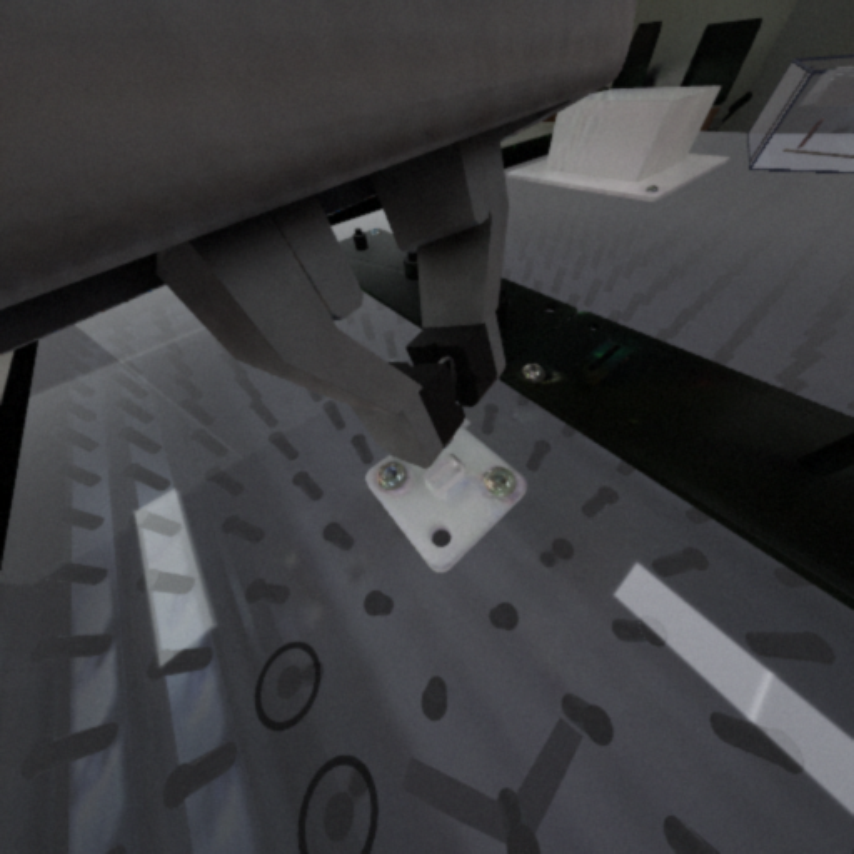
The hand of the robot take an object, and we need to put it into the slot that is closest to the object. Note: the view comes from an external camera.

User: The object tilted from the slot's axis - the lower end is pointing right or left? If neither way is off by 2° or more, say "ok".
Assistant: ok

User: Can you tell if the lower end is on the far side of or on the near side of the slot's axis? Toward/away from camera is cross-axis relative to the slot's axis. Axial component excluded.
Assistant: Far side

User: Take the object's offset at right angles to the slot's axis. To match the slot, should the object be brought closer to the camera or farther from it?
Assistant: Closer

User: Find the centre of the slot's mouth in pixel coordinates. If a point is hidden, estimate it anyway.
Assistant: (444, 470)

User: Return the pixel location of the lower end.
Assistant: (446, 446)

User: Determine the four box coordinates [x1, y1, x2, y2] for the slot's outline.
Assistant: [430, 459, 458, 482]

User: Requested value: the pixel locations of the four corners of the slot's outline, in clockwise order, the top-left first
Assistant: (430, 477), (453, 459), (458, 463), (434, 482)

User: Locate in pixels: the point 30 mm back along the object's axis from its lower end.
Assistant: (445, 374)

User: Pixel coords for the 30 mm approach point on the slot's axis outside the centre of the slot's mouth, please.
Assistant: (442, 407)

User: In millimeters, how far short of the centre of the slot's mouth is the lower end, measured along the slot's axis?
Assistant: 4 mm

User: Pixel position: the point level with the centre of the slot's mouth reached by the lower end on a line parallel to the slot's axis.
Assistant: (446, 452)
